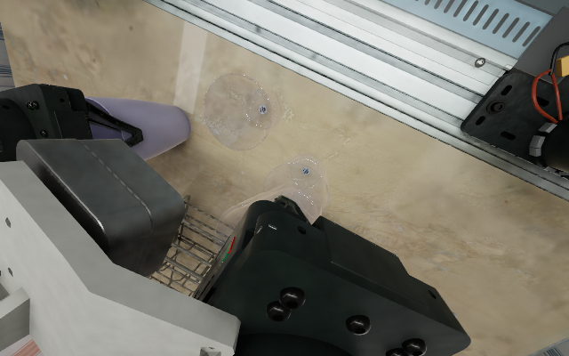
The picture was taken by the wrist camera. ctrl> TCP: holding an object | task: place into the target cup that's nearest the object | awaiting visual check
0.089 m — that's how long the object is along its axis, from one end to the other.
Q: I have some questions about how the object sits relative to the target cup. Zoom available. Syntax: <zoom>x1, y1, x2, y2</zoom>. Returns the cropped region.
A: <zoom>230, 140, 360, 270</zoom>
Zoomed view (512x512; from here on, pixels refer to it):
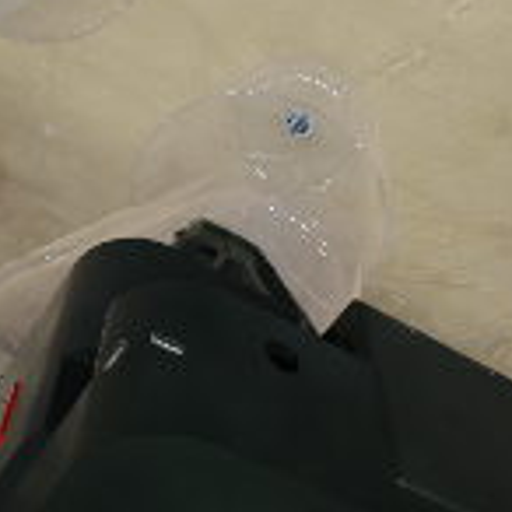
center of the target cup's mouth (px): x=253, y=221
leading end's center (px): x=261, y=269
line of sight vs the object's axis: 31 deg
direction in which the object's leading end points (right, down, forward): [0.38, -0.26, 0.89]
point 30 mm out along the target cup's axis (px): x=230, y=271
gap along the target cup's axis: 12.2 mm
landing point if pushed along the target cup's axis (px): x=268, y=249
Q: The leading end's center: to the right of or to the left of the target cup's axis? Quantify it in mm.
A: right, 7.8 mm
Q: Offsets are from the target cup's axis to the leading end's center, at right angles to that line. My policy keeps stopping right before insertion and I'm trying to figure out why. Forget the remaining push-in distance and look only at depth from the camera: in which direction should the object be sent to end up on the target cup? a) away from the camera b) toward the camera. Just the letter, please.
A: b
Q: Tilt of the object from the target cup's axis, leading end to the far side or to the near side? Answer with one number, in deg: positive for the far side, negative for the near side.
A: 3
